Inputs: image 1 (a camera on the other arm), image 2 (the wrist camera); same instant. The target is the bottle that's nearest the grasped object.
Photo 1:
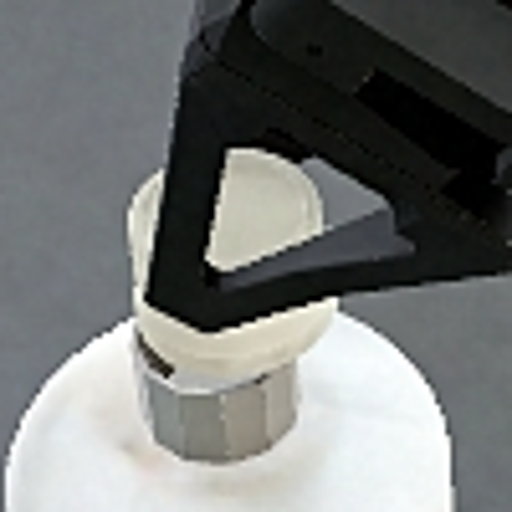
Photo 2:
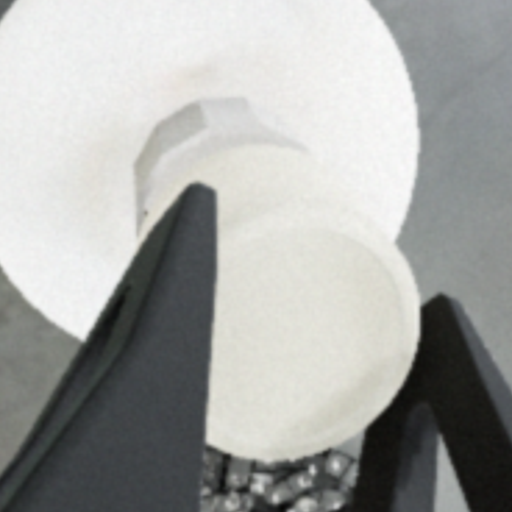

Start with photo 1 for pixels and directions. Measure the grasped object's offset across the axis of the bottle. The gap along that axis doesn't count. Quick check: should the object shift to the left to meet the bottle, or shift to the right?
It should shift to the left.

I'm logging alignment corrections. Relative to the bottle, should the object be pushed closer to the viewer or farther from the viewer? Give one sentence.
It should be pushed closer to the viewer.
